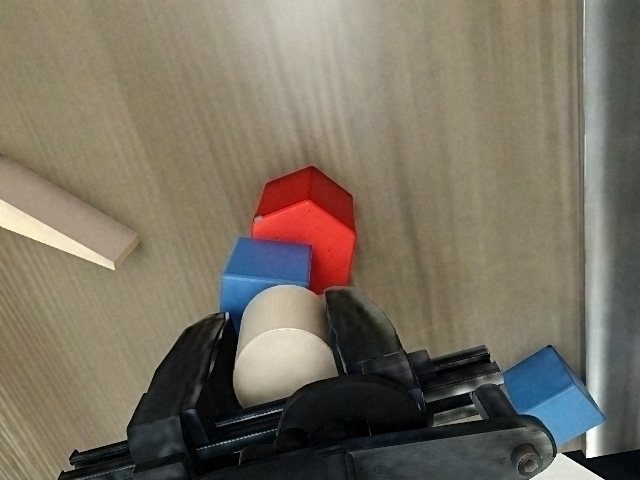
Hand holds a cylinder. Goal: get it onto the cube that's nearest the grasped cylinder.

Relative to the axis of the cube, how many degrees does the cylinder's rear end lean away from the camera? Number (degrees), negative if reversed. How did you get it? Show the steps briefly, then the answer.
Leading end at (285, 326)
20 mm back along its center line: (285, 361)
If it were straight, that would be at (279, 368)
The difference has a component of 7.9 px towards the camera
At about 2.79 px/mm, that's 7.9 / 2.79 = 2.8 mm
Its rear end leans asin(2.8 / 20) = 8° that way, so its leading end points away from the camera
Final answer: -8

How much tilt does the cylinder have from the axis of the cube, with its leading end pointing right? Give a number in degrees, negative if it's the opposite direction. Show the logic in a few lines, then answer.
Leading end at (285, 326)
20 mm back along its center line: (285, 361)
If it were straight, that would be at (279, 368)
The difference has a component of 4.4 px right
At about 3.53 px/mm, that's 4.4 / 3.53 = 1.2 mm
Its rear end leans asin(1.2 / 20) = 3° that way, so its leading end points left
Final answer: -3
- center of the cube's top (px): (261, 319)
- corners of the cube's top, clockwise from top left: (220, 273), (309, 284), (298, 361), (216, 351)
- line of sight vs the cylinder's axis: 28°
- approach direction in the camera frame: [0.03, -0.43, 0.90]
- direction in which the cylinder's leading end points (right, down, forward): [-0.06, -0.31, 0.95]
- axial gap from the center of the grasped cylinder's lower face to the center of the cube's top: 3.3 mm
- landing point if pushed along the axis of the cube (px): (286, 321)
